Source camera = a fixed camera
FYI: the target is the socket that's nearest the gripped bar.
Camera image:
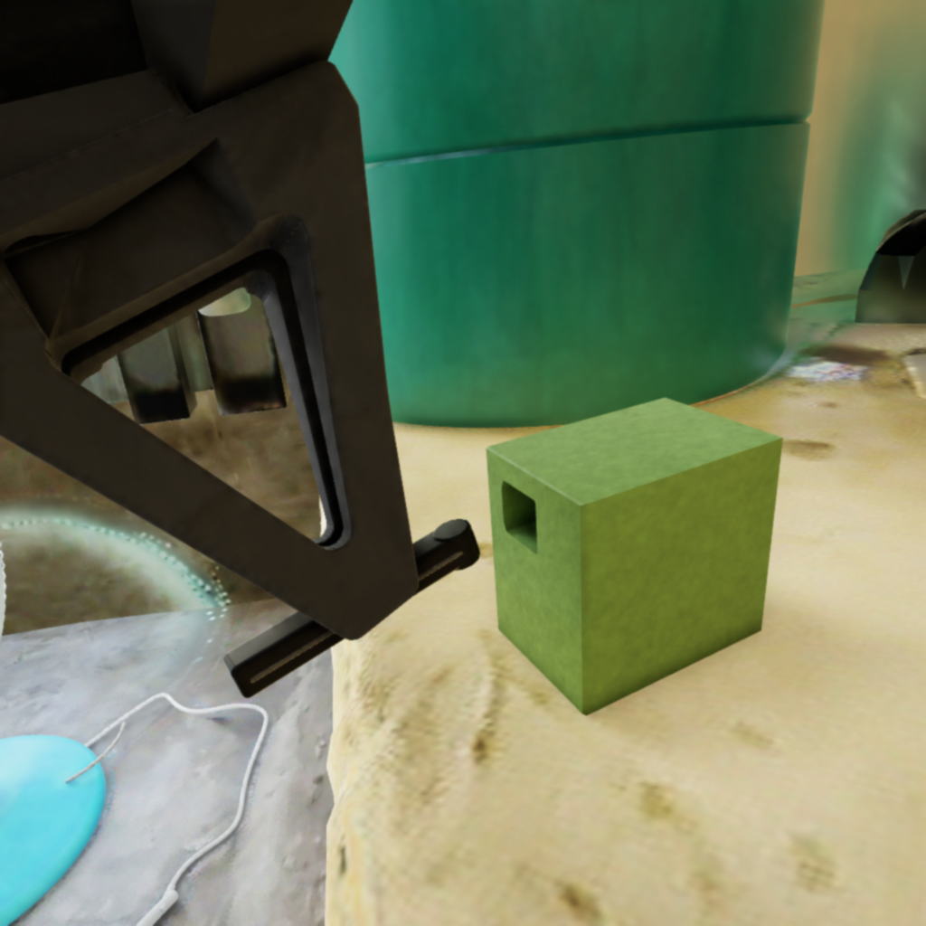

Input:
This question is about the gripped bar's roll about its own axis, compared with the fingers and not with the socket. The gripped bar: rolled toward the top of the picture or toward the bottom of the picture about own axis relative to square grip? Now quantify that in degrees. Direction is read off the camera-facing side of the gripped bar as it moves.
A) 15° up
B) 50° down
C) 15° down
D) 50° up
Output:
C

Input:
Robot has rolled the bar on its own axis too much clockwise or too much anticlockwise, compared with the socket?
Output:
anticlockwise
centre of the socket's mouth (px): (518, 516)

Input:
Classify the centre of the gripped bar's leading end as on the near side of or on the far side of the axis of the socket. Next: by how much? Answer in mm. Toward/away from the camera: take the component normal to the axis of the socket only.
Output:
3.1 mm to the near side

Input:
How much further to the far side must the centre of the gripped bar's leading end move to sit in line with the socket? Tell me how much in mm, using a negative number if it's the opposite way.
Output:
+3.1

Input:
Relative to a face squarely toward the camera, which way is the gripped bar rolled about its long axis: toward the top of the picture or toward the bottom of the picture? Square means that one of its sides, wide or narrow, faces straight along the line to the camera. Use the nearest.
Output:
down
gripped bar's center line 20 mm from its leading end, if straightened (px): (368, 568)
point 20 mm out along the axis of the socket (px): (425, 547)
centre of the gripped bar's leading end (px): (471, 534)
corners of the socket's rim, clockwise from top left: (500, 478), (535, 501), (537, 555), (504, 529)
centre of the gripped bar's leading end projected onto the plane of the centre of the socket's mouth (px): (526, 515)
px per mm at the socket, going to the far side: 2.3

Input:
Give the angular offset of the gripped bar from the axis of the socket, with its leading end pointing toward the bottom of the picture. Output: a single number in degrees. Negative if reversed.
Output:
-12

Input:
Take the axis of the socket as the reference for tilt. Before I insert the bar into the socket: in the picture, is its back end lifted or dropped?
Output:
Dropped
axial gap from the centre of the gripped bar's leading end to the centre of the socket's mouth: 11.9 mm
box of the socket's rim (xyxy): [500, 478, 537, 555]
